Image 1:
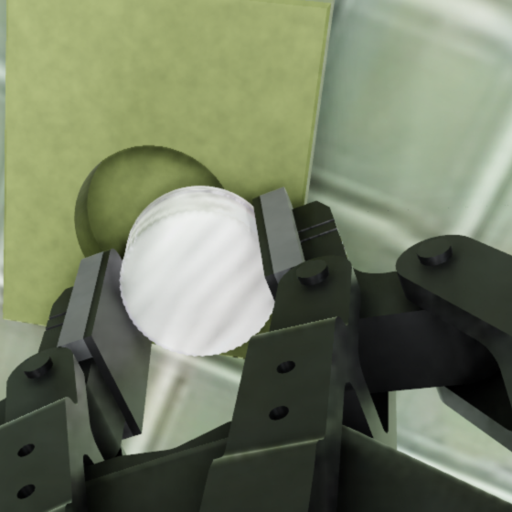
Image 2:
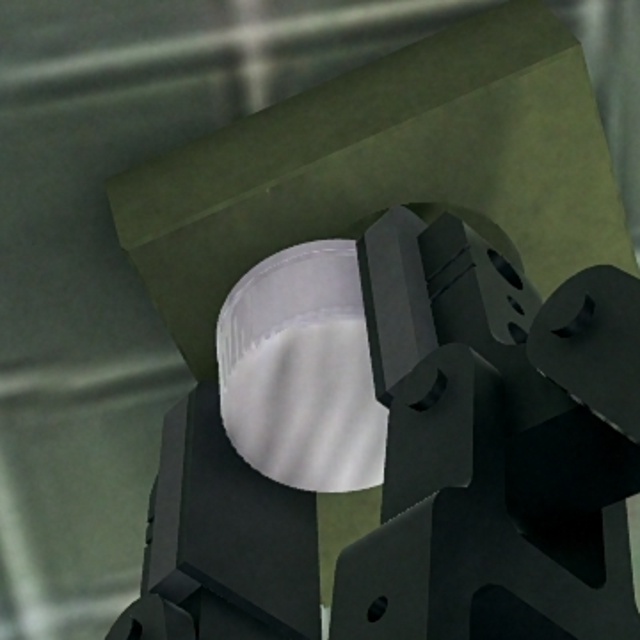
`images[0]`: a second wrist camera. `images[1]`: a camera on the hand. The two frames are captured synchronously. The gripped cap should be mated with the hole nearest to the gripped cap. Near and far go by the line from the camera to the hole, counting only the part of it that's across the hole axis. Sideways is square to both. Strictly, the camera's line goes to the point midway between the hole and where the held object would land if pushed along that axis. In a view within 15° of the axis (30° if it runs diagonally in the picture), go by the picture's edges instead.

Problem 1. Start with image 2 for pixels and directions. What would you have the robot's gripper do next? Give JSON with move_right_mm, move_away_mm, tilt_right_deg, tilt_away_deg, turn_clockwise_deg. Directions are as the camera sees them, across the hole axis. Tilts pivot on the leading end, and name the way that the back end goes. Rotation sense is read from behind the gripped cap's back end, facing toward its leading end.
{"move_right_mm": 10.9, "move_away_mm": 4.5, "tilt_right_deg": 9, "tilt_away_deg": 1, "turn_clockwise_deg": 0}
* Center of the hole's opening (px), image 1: (153, 226)
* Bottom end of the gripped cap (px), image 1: (200, 256)
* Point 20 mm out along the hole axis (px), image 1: (130, 259)
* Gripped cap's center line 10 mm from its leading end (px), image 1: (199, 275)
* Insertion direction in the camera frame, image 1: [0.20, -0.34, 0.92]
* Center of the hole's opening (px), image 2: (408, 312)
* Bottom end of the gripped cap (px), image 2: (331, 333)
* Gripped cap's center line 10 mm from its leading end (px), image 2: (338, 379)
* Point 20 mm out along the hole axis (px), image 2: (451, 396)
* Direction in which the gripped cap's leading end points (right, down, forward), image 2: [-0.14, -0.63, 0.77]
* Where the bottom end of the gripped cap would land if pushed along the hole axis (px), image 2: (326, 322)
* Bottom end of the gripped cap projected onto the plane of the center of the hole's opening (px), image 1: (202, 251)
